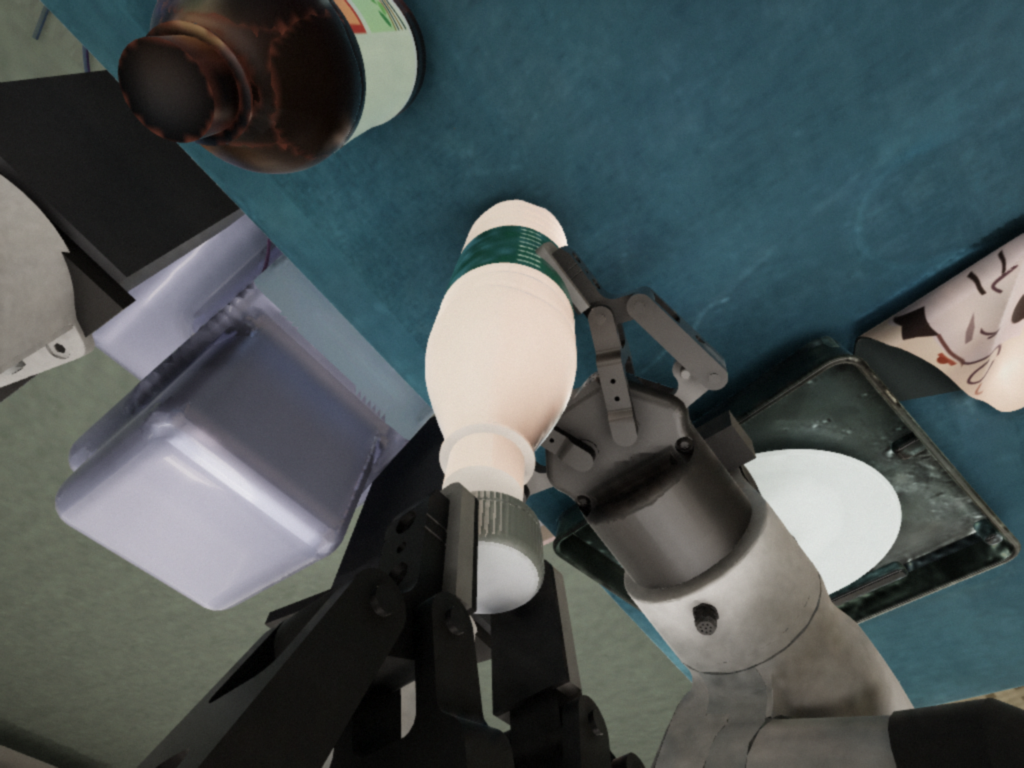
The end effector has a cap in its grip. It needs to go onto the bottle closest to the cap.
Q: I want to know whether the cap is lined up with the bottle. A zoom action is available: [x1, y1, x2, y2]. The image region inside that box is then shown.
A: [430, 410, 630, 610]
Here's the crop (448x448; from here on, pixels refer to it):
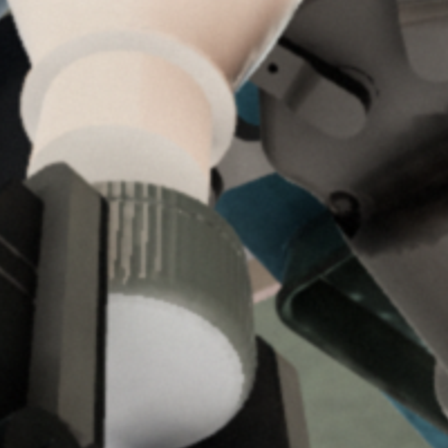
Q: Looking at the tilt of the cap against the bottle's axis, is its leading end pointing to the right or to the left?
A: Left
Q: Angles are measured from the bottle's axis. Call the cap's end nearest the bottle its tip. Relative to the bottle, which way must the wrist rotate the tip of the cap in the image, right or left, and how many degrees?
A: Right, 3 degrees
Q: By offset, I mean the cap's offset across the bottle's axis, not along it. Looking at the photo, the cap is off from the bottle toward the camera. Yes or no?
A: No
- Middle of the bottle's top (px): (117, 193)
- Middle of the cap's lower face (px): (124, 269)
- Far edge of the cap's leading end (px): (112, 350)
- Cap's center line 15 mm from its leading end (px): (118, 365)
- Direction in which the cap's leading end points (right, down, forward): [0.01, -0.54, 0.84]
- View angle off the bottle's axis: 46°
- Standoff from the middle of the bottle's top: 11.6 mm
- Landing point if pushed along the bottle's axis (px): (133, 203)
